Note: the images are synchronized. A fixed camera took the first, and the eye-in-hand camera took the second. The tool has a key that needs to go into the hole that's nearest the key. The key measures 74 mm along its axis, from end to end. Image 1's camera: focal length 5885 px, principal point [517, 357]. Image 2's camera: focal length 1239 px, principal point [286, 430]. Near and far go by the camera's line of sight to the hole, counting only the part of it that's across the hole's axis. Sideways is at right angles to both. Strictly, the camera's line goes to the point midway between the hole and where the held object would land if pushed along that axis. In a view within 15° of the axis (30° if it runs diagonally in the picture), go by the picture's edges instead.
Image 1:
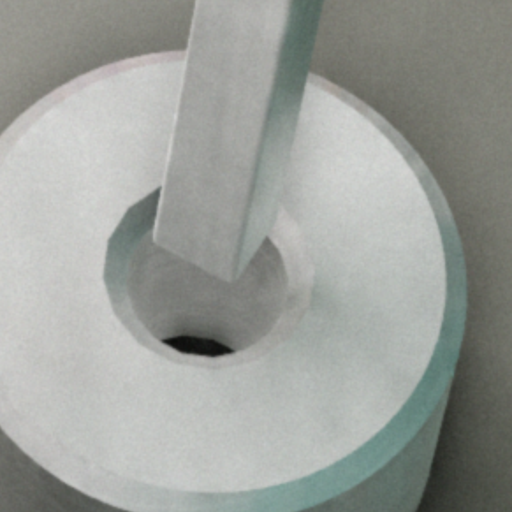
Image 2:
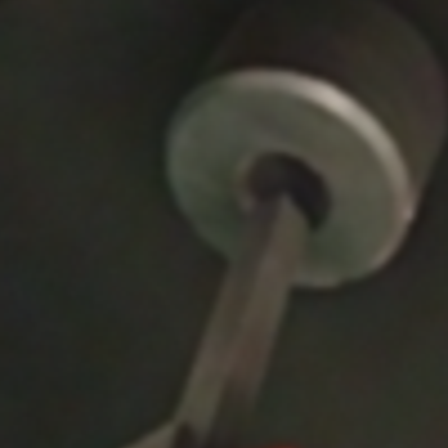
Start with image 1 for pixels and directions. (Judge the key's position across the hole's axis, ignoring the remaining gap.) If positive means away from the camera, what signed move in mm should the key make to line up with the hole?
-1.6 mm

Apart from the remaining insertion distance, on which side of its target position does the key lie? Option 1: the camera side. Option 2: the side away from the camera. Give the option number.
2

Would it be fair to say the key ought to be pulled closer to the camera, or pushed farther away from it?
pulled

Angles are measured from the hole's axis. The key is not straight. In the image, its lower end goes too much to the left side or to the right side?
left

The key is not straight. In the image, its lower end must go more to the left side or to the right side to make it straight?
right

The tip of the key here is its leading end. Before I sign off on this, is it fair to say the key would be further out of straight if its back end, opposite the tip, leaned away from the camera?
Yes
